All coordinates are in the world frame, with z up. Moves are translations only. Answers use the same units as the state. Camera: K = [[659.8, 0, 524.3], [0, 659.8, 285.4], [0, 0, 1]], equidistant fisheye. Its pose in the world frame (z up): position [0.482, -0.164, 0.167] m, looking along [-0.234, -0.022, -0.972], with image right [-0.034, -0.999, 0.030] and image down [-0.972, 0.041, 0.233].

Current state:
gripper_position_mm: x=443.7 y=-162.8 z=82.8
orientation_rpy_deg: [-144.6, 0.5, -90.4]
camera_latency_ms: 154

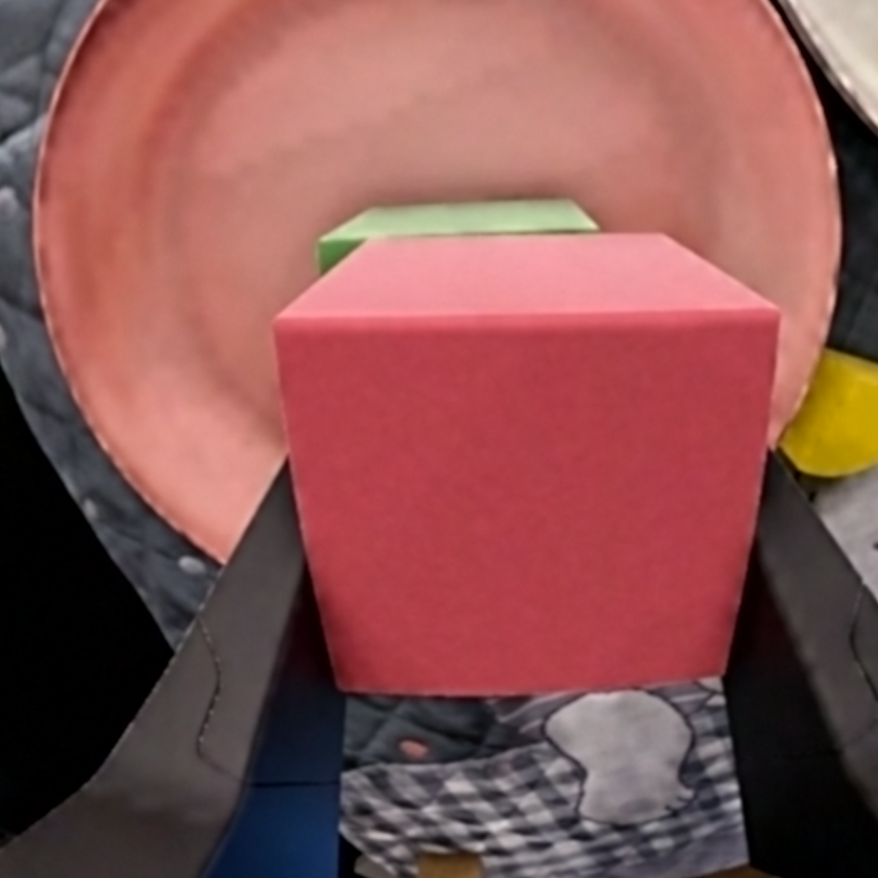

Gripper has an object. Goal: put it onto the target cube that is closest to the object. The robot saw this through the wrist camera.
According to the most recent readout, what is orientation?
[-144.6, 0.5, -90.4]
